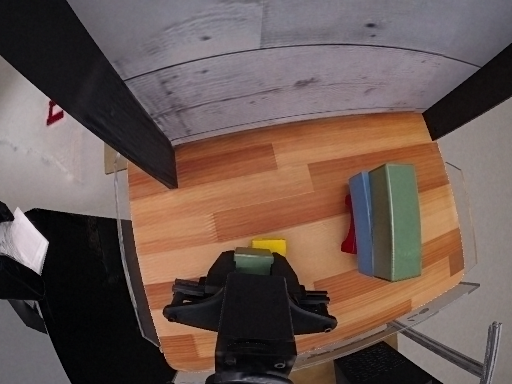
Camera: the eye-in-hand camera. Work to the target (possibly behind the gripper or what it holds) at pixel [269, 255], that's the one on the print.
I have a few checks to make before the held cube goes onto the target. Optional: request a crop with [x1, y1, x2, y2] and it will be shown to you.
[200, 210, 310, 320]
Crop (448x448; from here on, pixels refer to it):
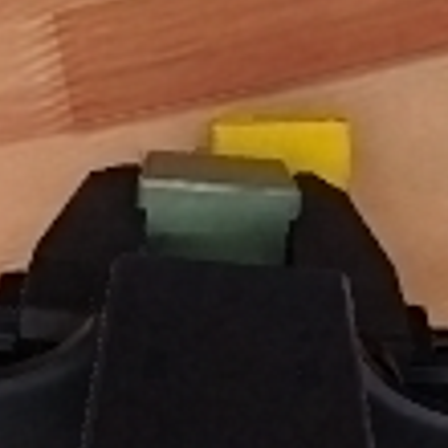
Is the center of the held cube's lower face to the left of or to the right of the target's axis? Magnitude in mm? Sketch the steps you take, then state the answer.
Leading end at [210, 223], target at [282, 186]
Gap along the axis ≈ 8.3 mm
Pushed straight on, it lands at [210, 217]
Its miss has a component of 72.4 px left
Scale that way ≈ 4.69 px/mm
Offset = 72.4 / 4.69 = 15.4 mm
=> Left, 15.4 mm
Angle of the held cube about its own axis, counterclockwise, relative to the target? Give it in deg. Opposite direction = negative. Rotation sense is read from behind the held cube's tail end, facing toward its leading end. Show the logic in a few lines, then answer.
Across its leading end, its midline runs from [141, 218] to [280, 227]
Matched to the target, that would run from [141, 223] to [280, 221]
So it's rolled about 5° clockwise
=> -5
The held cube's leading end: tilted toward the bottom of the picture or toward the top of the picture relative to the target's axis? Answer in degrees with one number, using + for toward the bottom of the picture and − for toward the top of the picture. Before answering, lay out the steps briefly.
Leading end at [210, 223]
20 mm back along its center line: [212, 249]
If it were straight, that would be at [212, 237]
The difference has a component of 11.6 px toward the bottom of the picture
At about 5.27 px/mm, that's 11.6 / 5.27 = 2.2 mm
Its tail end leans asin(2.2 / 20) = 6° that way, so its leading end points toward the top of the picture
=> -6
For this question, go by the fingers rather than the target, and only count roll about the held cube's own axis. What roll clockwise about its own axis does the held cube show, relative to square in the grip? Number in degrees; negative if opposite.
-1
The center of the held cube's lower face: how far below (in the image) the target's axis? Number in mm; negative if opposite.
6.7
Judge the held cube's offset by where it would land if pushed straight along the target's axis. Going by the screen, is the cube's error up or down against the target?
The error is down on the screen.
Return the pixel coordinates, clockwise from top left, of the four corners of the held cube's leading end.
[145, 147], [286, 157], [274, 294], [137, 285]
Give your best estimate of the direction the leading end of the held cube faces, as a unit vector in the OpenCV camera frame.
[-0.03, 0.06, 1.00]
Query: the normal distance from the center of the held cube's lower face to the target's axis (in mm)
16.8 mm
